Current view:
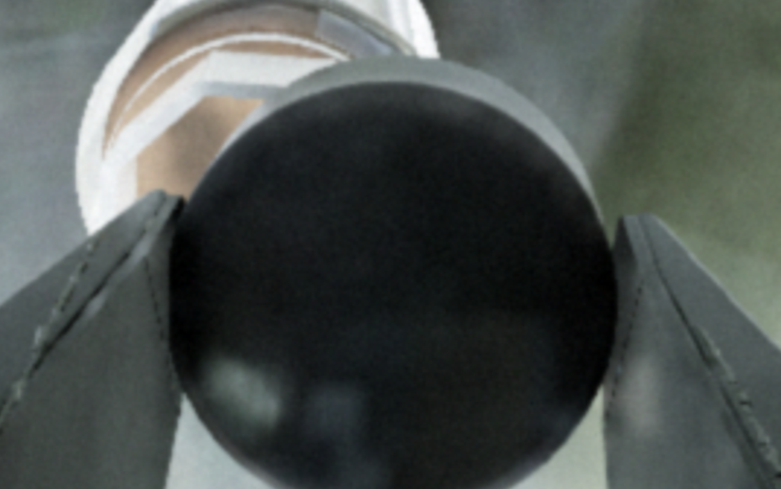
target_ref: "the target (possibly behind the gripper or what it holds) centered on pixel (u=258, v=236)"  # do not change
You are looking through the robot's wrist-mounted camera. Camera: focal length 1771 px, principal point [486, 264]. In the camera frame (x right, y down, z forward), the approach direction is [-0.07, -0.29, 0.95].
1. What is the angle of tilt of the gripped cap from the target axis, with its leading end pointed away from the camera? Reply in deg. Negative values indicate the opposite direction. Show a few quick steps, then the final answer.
Leading end at [398, 259]
10 mm back along its center line: [394, 285]
If it were straight, that would be at [402, 293]
The difference has a component of 7.2 px closer to the camera
At about 11.36 px/mm, that's 7.2 / 11.36 = 0.6 mm
Its tail end leans asin(0.6 / 10) = 3° that way, so its leading end points farther from the camera
Final answer: 3
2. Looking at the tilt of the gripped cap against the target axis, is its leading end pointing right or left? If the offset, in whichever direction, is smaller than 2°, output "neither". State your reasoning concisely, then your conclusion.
Leading end at [398, 259]
10 mm back along its center line: [394, 285]
If it were straight, that would be at [402, 293]
The difference has a component of 7.9 px left
At about 11.92 px/mm, that's 7.9 / 11.92 = 0.7 mm
Its tail end leans asin(0.7 / 10) = 4° that way, so its leading end points right
Final answer: right
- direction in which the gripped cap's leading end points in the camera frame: [-0.01, -0.22, 0.97]
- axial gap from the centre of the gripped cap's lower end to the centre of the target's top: 8.5 mm
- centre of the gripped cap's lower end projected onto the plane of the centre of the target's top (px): [396, 233]
